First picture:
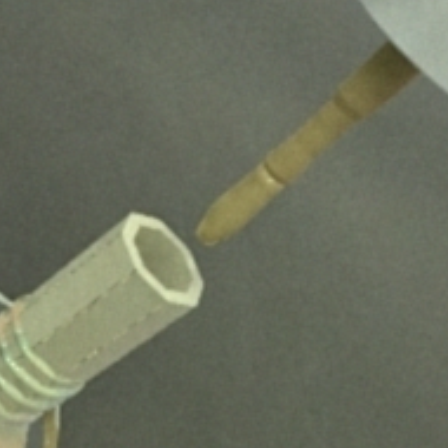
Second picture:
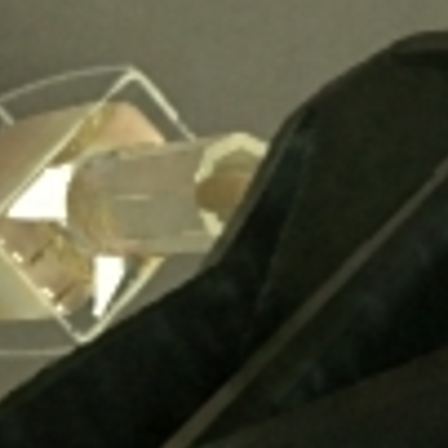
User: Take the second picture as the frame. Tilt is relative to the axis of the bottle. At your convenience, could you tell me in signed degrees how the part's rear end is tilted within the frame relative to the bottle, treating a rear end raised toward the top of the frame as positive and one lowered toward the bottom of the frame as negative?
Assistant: -5°

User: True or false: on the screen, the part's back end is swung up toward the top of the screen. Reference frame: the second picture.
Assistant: False

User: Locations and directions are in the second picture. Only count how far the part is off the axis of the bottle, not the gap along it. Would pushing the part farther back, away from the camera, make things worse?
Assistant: No
